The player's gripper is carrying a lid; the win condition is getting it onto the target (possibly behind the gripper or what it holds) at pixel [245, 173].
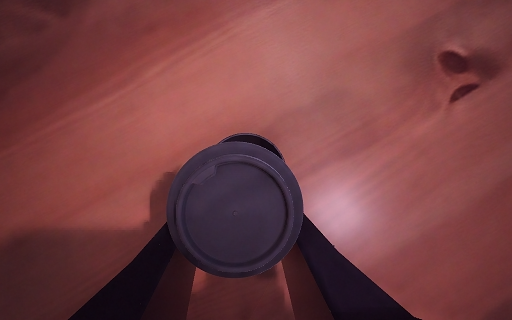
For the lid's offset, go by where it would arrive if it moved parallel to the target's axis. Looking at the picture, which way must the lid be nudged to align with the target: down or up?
Up
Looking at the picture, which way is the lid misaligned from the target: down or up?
Down
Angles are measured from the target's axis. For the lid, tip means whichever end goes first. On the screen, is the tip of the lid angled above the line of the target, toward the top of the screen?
Yes
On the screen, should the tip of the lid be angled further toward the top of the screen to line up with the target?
No
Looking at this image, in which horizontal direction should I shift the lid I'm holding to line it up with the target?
To the right.
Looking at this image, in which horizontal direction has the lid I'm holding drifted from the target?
To the left.
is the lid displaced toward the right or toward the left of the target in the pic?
toward the left
